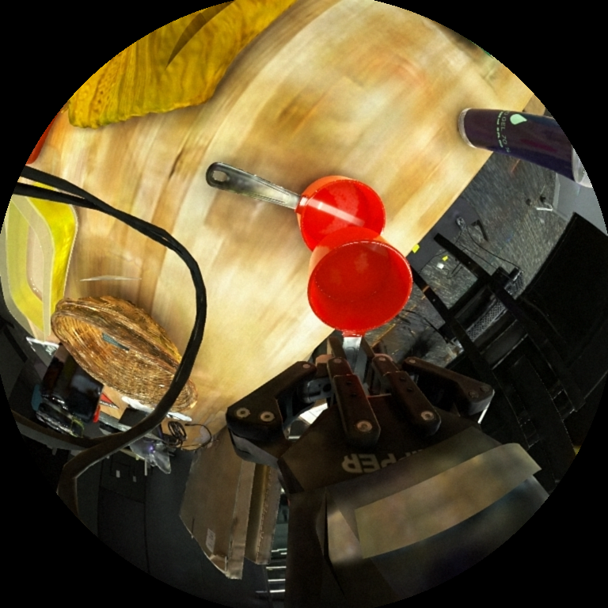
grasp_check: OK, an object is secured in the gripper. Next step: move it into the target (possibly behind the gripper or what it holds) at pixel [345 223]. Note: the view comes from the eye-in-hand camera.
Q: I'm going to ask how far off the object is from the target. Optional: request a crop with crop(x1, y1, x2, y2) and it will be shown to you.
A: crop(250, 120, 440, 310)
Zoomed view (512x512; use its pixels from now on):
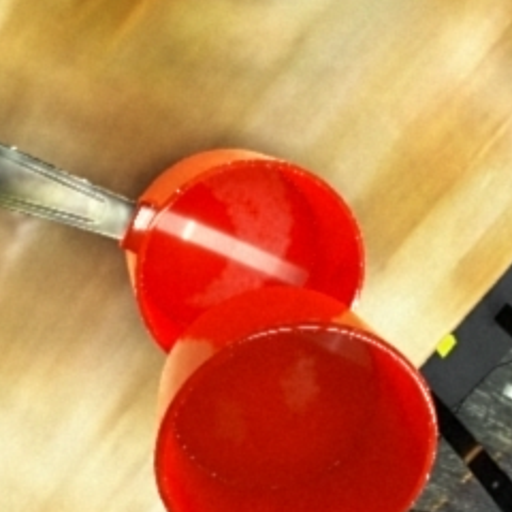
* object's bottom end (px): [274, 396]
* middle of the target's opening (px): [256, 278]
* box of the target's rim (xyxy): [141, 167, 358, 377]
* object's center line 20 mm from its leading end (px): [291, 434]
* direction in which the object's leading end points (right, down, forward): [0.00, -0.58, 0.82]
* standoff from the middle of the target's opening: 38.4 mm
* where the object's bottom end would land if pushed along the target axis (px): [236, 334]
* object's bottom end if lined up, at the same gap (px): [301, 330]
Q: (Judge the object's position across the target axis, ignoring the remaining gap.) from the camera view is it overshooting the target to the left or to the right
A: to the left
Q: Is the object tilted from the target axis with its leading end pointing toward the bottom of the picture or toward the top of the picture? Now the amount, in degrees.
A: 5° down
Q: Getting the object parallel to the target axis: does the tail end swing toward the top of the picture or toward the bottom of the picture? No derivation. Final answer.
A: down
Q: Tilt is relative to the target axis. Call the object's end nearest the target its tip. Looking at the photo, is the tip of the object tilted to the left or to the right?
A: To the right.
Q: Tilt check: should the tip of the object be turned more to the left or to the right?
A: left
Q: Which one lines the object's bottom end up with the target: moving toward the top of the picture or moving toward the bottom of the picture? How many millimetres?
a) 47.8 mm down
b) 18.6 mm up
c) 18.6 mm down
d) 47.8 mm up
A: b
